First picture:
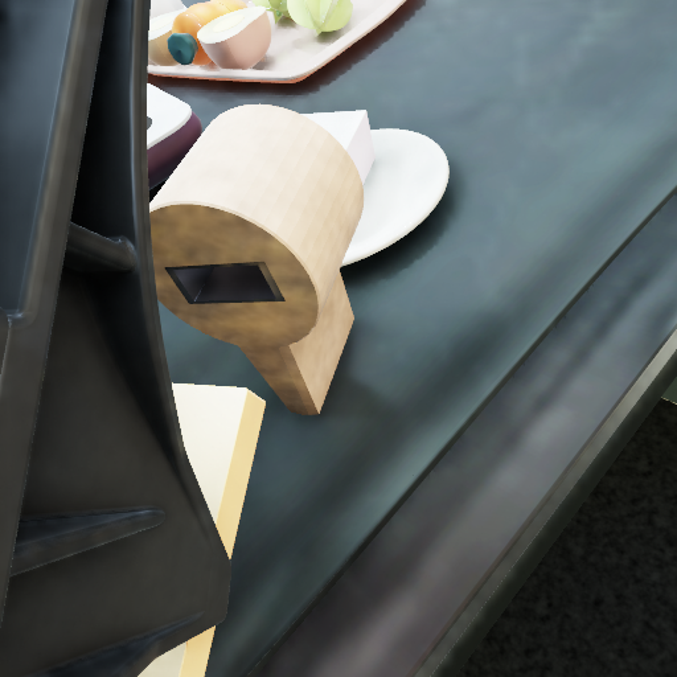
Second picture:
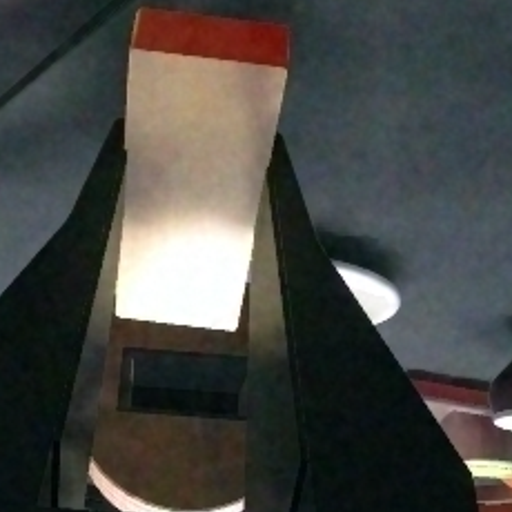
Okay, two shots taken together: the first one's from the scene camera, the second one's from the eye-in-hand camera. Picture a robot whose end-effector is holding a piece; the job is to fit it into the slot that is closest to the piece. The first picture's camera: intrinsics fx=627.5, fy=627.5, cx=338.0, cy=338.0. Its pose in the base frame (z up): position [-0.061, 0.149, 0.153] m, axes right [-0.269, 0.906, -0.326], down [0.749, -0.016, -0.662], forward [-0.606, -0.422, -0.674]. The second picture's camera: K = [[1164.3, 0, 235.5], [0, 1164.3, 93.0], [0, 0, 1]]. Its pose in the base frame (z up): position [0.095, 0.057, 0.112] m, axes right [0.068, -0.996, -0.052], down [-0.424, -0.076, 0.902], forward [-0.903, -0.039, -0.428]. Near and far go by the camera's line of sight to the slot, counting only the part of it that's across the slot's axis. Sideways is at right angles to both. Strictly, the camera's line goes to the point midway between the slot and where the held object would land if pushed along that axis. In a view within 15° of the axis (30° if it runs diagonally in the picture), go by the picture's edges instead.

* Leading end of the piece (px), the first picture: (214, 391)
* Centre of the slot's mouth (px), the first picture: (224, 284)
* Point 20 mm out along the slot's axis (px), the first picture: (192, 340)
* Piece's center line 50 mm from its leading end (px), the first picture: (158, 608)
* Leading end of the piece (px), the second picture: (178, 304)
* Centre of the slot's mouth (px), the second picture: (191, 384)
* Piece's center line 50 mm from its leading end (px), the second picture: (198, 142)
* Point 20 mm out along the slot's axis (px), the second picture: (196, 364)
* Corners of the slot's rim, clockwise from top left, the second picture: (133, 352), (253, 361), (250, 416), (127, 407)
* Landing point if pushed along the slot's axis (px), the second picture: (173, 336)
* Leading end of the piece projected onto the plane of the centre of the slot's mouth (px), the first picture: (255, 310)
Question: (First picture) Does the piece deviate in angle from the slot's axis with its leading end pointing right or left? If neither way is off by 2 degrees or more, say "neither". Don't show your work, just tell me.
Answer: Left
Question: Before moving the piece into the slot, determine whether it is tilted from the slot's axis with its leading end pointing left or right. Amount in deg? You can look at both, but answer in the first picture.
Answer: Left, 12.4 degrees
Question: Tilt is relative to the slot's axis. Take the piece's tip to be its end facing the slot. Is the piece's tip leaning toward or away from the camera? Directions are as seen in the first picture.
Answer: It's leaning toward the camera.
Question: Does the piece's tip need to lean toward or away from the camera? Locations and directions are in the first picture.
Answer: It needs to lean away from the camera.
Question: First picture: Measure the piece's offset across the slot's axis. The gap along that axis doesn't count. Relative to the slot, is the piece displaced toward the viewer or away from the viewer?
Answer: Away from the viewer
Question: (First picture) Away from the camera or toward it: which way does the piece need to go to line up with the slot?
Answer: toward
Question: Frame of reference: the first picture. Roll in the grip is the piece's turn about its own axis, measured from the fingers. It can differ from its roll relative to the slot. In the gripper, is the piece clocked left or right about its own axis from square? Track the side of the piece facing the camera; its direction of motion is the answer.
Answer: Right
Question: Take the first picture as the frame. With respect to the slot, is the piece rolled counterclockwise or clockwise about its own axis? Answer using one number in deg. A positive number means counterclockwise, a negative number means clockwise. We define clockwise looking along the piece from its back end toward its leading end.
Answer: -2.4
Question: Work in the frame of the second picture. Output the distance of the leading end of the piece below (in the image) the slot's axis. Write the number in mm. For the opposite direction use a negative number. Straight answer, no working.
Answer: -10
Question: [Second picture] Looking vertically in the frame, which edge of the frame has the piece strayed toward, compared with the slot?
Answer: The top edge
